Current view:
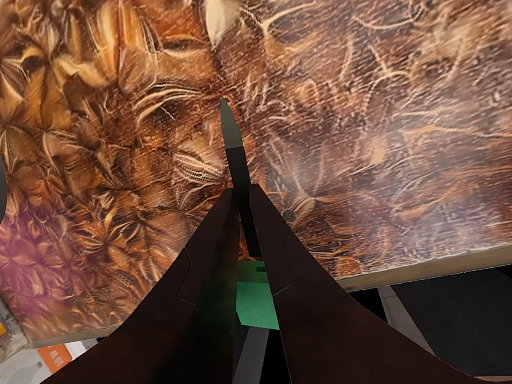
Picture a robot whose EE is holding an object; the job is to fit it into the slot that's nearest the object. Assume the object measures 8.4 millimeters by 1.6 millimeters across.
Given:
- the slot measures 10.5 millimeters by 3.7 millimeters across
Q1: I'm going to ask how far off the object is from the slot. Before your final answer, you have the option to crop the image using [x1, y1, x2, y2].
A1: [210, 180, 310, 280]
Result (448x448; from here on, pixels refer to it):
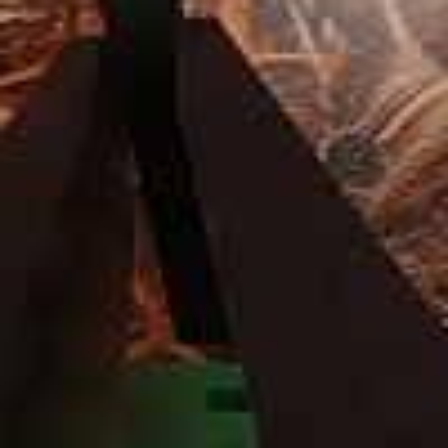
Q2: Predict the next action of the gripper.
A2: Twist the object 7 degrees clockwise, as seen from its rear end. Move the object 3 mm right. Then slide it straight in.
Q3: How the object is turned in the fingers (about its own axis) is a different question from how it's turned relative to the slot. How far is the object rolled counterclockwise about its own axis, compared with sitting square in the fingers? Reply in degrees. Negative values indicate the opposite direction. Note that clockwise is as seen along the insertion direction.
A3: -7
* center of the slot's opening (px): (246, 400)
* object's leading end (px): (211, 341)
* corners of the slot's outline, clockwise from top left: (210, 387), (288, 390), (284, 413), (203, 410)
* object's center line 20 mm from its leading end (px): (182, 205)
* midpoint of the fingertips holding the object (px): (143, 62)
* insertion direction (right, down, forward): [0.19, 0.91, 0.37]
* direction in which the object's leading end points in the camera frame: [0.16, 0.91, 0.38]
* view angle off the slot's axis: 45 degrees
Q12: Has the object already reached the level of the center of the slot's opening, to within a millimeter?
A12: no
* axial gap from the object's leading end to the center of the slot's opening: 10 mm
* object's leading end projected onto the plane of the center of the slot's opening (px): (226, 403)
